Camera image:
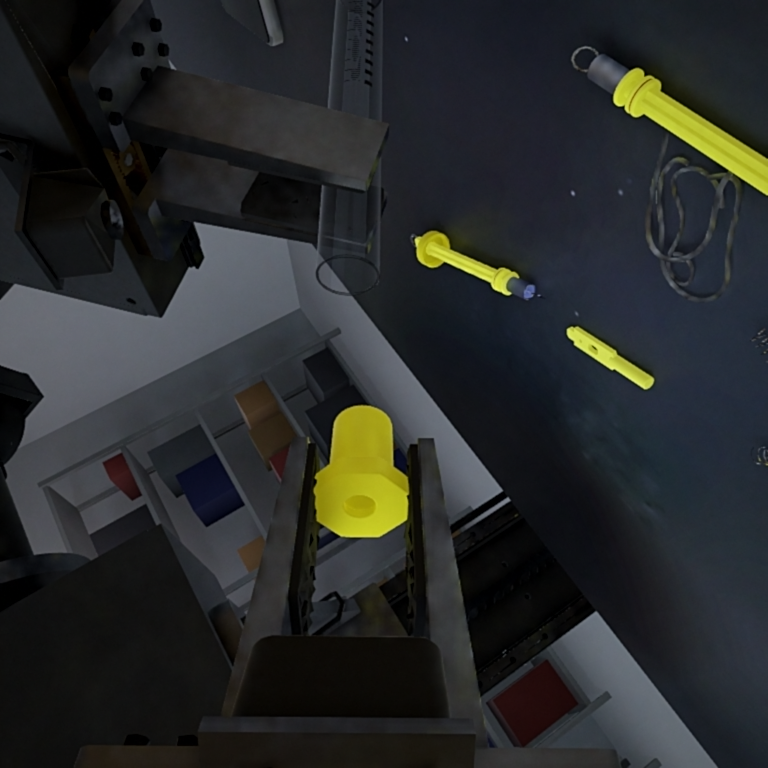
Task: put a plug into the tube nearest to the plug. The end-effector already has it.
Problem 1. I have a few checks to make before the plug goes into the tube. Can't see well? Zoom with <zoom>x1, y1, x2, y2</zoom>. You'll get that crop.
<zoom>140, 180, 600, 640</zoom>
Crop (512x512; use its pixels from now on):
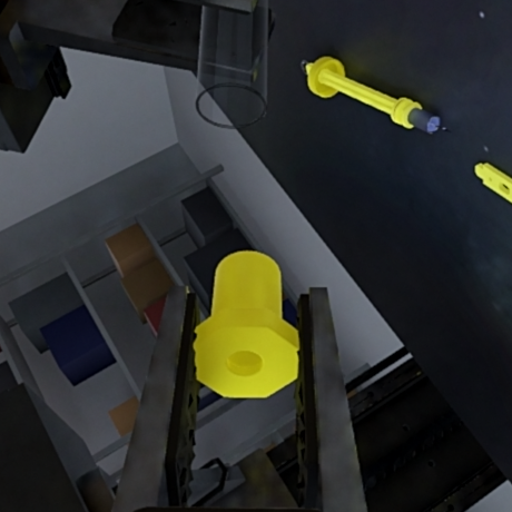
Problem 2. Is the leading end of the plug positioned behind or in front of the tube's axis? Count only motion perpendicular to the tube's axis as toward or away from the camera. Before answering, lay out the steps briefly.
Leading end at [248, 274], tube at [231, 107]
Gap along the axis ≈ 43.6 mm
Pushed straight in, it lands at [251, 130]
Its miss has a component of 21.7 px away from the viewer
Scale that way ≈ 2.25 px/mm
Offset = 21.7 / 2.25 = 9.6 mm
=> Behind
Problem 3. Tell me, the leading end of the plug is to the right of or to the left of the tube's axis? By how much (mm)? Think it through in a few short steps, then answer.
Leading end at [248, 274], tube at [231, 107]
Gap along the axis ≈ 43.6 mm
Pushed straight in, it lands at [251, 130]
Its miss has a component of 21.5 px to the right
Scale that way ≈ 3.72 px/mm
Offset = 21.5 / 3.72 = 5.8 mm
=> 5.8 mm right
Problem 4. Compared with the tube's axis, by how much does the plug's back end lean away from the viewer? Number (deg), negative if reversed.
-24
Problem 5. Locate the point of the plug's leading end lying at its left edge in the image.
[215, 273]
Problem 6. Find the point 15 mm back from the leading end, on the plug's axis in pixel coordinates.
[246, 318]
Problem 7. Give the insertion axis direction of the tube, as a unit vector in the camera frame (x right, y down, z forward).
[0.01, -0.88, 0.47]
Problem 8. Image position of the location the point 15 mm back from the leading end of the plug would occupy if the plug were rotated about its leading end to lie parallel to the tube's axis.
[246, 332]
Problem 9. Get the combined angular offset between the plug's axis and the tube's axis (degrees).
24
